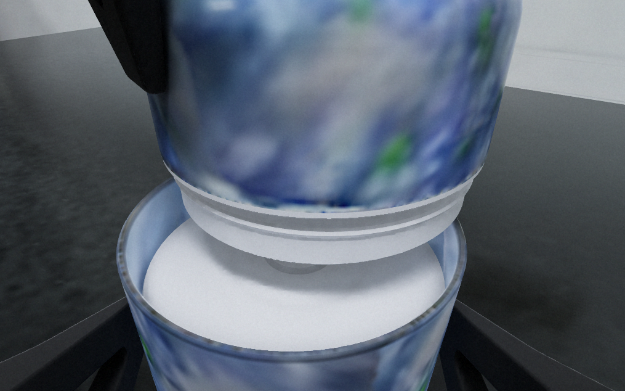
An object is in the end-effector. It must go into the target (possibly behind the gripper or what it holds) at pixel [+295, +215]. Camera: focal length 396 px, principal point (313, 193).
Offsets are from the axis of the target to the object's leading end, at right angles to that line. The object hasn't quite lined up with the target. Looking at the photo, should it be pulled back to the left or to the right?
It should be pulled back to the left.

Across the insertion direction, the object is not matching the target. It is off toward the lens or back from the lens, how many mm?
Back from the lens, 18 mm.

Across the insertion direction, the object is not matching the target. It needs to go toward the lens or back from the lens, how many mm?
Toward the lens, 18 mm.
